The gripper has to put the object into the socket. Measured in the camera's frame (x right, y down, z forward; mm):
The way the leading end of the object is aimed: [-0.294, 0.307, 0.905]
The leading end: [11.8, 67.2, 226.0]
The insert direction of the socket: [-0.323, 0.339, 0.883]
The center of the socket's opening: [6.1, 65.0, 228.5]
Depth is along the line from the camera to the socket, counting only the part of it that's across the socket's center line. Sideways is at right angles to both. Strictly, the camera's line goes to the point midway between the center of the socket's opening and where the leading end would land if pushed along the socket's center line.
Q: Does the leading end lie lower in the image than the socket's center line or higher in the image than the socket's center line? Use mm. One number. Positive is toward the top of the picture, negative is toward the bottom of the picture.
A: -3.9

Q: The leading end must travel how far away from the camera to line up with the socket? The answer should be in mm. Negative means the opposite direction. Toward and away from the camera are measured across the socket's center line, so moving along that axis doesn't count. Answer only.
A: -4.1

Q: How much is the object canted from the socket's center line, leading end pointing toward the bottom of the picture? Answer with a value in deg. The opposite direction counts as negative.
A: -2

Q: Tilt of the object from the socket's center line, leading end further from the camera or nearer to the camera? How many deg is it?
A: further, 2 degrees
